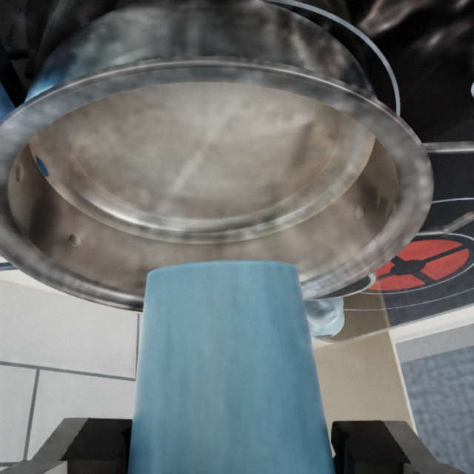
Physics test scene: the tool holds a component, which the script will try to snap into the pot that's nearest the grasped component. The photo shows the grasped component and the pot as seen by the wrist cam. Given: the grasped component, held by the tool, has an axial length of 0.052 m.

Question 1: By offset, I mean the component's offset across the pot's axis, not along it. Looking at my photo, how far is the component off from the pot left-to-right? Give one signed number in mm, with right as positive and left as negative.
+3.9 mm

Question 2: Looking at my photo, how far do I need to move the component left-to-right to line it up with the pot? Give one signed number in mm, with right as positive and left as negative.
-3.9 mm

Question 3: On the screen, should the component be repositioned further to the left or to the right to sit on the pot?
It should be repositioned further to the left.

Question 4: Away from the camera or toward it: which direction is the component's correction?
Away from the camera.

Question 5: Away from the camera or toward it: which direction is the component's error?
Toward the camera.

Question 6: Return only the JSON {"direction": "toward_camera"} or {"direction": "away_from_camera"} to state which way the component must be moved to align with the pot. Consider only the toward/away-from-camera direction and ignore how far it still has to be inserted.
{"direction": "away_from_camera"}

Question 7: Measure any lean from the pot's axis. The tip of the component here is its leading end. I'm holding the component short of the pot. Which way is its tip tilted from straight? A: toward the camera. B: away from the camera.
A
